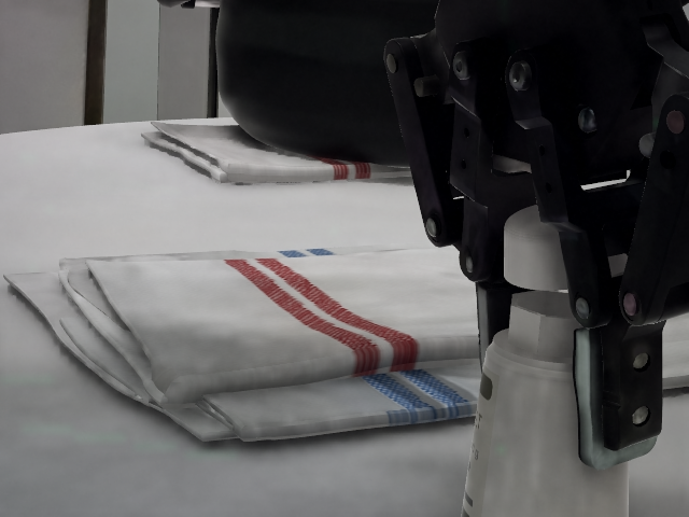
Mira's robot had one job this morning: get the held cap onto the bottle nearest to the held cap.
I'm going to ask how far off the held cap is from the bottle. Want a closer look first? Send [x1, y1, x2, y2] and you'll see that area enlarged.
[440, 160, 660, 380]
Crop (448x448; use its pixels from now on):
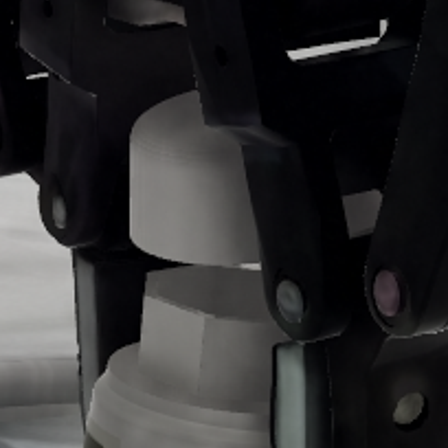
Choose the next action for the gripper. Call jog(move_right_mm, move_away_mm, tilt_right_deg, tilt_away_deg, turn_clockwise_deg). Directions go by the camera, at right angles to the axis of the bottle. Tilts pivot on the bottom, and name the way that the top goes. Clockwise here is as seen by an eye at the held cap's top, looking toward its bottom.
jog(-0.9, -1.5, 12, 7, 0)
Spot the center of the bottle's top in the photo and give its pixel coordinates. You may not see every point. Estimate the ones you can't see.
x=248, y=292
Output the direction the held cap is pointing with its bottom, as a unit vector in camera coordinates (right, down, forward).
[0.16, 0.93, 0.33]
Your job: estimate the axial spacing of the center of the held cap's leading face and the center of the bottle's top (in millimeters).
10.0 mm
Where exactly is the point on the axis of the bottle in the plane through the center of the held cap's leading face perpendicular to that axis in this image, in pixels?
x=256, y=216
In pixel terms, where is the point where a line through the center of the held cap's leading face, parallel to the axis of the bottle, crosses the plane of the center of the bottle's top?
x=255, y=290
